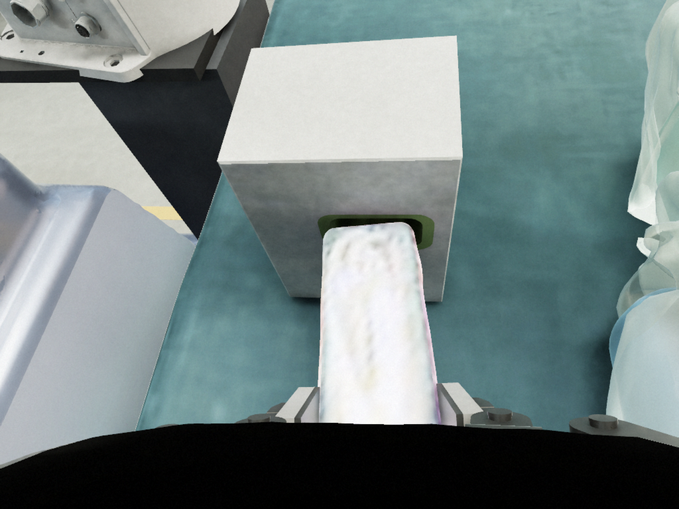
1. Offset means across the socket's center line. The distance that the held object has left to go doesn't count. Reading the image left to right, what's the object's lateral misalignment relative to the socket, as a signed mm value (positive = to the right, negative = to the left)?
-2.8 mm
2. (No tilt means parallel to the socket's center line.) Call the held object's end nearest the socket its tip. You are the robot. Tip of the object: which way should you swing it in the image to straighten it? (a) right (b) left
a
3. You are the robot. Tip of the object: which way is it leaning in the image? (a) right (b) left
b
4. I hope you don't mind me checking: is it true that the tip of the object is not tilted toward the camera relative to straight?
Yes
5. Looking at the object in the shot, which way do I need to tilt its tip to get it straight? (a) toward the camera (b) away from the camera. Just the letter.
a
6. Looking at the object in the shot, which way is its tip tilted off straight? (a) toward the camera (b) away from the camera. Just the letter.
b
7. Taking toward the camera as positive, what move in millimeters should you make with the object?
-5.4 mm
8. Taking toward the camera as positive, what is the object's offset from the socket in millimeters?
5.4 mm
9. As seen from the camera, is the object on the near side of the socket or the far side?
near
